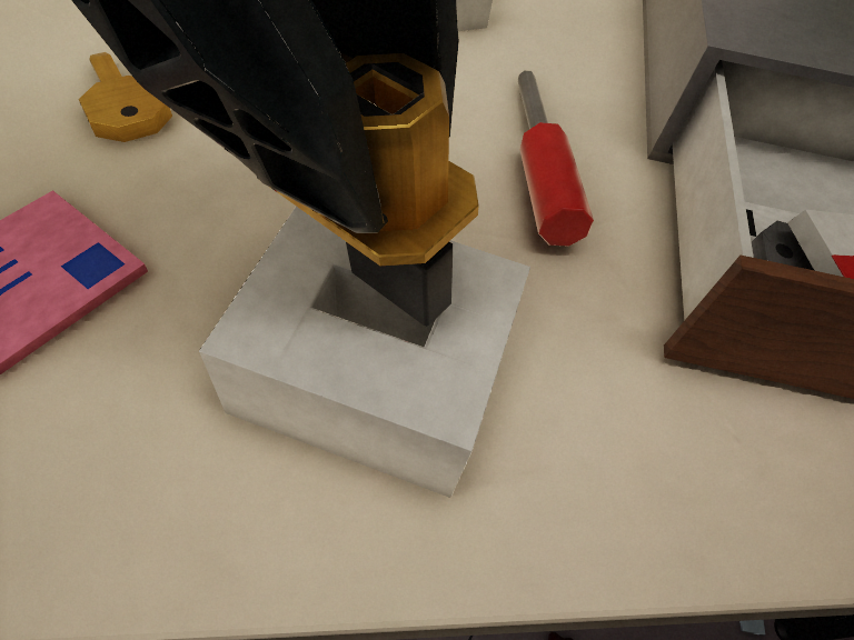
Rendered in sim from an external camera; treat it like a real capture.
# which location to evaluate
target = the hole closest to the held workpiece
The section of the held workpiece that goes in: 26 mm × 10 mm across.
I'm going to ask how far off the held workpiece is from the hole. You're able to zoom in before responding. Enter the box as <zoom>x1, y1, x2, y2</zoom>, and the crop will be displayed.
<zoom>240, 30, 590, 380</zoom>
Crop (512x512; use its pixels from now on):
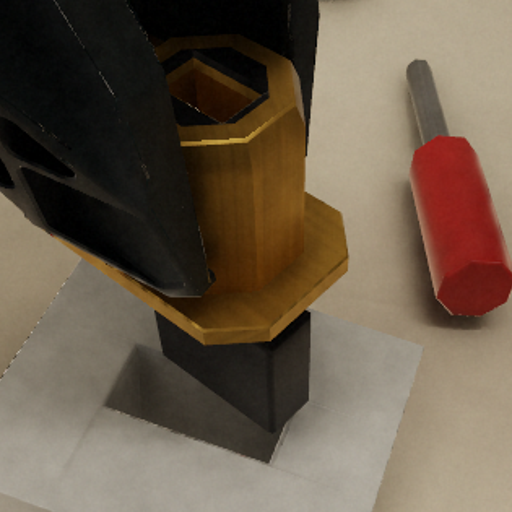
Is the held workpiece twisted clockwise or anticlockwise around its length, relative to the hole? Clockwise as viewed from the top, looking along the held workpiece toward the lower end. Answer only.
clockwise
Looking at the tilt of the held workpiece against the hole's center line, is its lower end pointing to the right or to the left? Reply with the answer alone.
right
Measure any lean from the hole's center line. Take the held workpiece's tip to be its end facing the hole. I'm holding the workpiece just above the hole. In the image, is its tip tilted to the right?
Yes
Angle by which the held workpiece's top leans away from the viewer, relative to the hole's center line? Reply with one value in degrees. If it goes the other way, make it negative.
-1
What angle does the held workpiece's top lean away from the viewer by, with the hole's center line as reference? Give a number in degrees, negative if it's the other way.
-1
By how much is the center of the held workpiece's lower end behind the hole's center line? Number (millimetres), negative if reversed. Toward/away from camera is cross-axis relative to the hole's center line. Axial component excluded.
3.5
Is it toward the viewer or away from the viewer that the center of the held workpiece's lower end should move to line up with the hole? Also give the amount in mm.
toward, 3.5 mm
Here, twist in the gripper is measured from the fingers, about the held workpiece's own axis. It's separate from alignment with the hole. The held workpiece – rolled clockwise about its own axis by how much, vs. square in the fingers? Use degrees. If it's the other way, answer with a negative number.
14
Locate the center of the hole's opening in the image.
[201, 402]
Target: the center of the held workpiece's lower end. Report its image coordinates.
[234, 377]
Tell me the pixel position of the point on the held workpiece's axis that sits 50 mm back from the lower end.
[211, 135]
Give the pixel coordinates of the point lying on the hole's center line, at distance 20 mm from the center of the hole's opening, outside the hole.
[206, 327]
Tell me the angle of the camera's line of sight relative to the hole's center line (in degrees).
35 degrees
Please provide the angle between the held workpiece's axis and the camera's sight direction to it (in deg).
36 degrees
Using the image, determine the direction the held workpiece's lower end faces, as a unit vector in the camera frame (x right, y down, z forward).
[0.02, 0.54, 0.84]
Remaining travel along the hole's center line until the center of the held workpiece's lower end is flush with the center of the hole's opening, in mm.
3.2 mm
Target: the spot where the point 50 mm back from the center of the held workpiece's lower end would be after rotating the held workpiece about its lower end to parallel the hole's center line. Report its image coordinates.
[262, 133]
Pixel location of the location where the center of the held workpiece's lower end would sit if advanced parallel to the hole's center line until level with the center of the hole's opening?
[233, 388]
